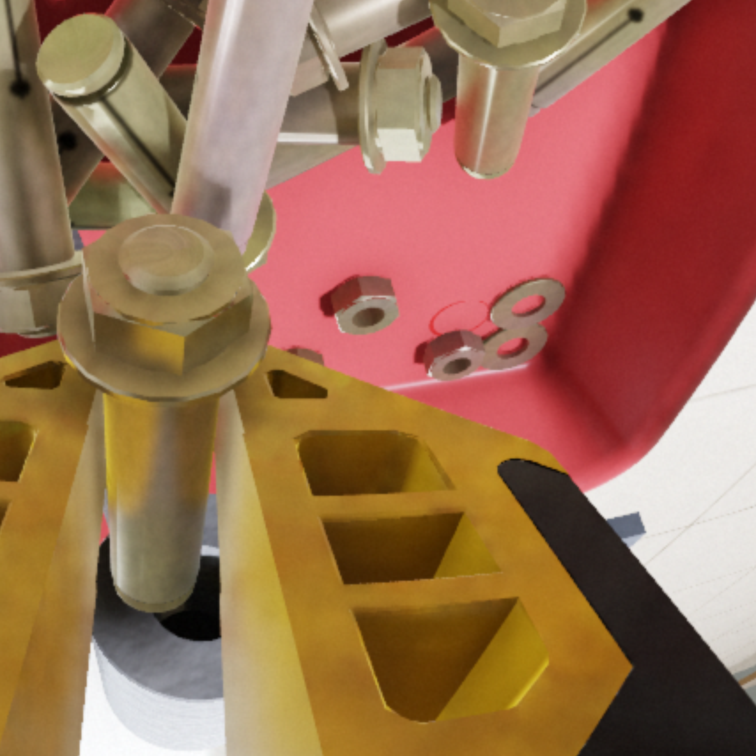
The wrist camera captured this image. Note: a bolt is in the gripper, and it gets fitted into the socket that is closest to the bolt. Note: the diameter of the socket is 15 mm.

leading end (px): (154, 578)
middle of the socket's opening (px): (201, 592)
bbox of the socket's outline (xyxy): [148, 545, 253, 641]
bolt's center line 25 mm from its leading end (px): (158, 480)
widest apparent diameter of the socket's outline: 106 px
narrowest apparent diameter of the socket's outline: 95 px
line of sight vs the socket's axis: 18°
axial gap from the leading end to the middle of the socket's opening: 10.9 mm
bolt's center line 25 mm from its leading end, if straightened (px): (155, 506)
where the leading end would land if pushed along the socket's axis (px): (154, 602)
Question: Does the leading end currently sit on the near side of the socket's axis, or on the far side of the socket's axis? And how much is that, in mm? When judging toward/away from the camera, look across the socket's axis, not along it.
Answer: near side, 2.0 mm
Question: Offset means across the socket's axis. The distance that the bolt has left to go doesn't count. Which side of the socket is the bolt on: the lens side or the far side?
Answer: the lens side
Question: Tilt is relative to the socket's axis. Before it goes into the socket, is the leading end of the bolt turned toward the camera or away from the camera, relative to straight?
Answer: toward
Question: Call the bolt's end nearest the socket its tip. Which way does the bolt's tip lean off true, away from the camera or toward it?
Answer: Toward
